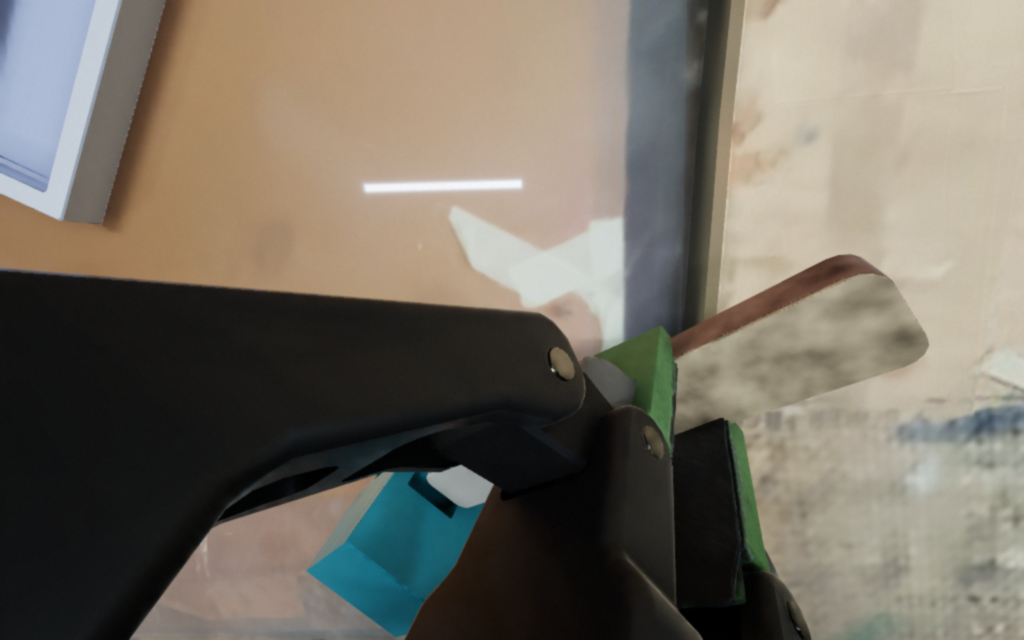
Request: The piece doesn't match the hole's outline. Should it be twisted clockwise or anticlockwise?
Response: clockwise

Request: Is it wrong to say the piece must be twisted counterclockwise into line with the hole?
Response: Yes

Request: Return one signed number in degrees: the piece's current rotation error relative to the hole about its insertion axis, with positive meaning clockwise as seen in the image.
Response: -5.1

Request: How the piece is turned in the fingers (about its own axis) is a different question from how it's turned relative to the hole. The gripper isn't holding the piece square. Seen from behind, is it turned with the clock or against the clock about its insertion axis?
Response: It's turned against the clock.

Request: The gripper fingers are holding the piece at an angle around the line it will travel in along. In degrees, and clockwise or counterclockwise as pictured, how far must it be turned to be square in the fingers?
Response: 12.2 degrees, clockwise

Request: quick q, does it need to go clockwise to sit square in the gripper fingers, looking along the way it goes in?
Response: yes

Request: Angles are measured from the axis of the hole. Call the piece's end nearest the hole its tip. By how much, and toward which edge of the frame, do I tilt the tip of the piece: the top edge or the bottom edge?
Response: 6.8° toward the bottom edge

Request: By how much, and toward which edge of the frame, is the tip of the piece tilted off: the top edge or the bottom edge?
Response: 6.8° toward the top edge

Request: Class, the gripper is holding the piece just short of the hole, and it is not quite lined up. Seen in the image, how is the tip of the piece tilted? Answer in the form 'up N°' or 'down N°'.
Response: up 6.8°
